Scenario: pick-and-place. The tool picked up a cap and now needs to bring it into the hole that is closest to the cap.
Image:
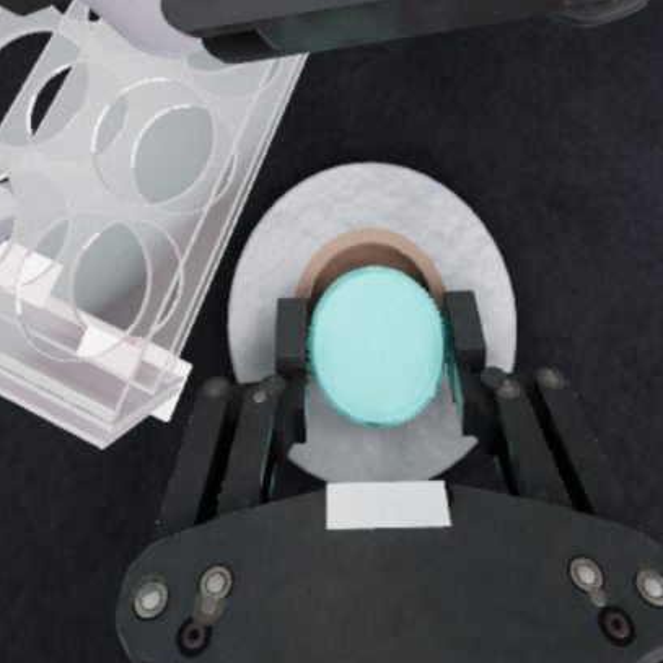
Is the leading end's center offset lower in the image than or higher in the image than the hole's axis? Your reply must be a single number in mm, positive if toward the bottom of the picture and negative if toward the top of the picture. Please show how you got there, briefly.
Leading end at (376, 340), hole at (371, 313)
Gap along the axis ≈ 8.9 mm
Pushed straight in, it lands at (375, 337)
Its miss has a component of 24.3 px toward the bottom of the picture
Scale that way ≈ 4.27 px/mm
Offset = 24.3 / 4.27 = 5.7 mm
=> 5.7

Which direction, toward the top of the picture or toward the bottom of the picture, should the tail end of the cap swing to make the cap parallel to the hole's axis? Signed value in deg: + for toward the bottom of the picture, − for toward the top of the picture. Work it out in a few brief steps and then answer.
Leading end at (376, 340)
10 mm back along its center line: (377, 343)
If it were straight, that would be at (377, 345)
The difference has a component of 1.2 px toward the top of the picture
At about 4.76 px/mm, that's 1.2 / 4.76 = 0.3 mm
Its tail end leans asin(0.3 / 10) = 2° that way, so its leading end points toward the bottom of the picture
=> 2

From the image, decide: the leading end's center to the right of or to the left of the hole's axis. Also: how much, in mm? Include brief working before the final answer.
Leading end at (376, 340), hole at (371, 313)
Gap along the axis ≈ 8.9 mm
Pushed straight in, it lands at (375, 337)
Its miss has a component of 3.5 px right
Scale that way ≈ 3.75 px/mm
Offset = 3.5 / 3.75 = 0.9 mm
=> 0.9 mm right

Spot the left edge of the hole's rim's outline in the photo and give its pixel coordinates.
(306, 313)

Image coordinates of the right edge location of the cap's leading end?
(443, 341)

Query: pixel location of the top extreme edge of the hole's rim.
(370, 242)

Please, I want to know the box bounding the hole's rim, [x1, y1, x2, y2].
[307, 242, 436, 389]

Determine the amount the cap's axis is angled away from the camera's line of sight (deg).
4

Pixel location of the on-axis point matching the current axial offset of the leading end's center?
(372, 315)

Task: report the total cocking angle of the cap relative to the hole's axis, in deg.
2
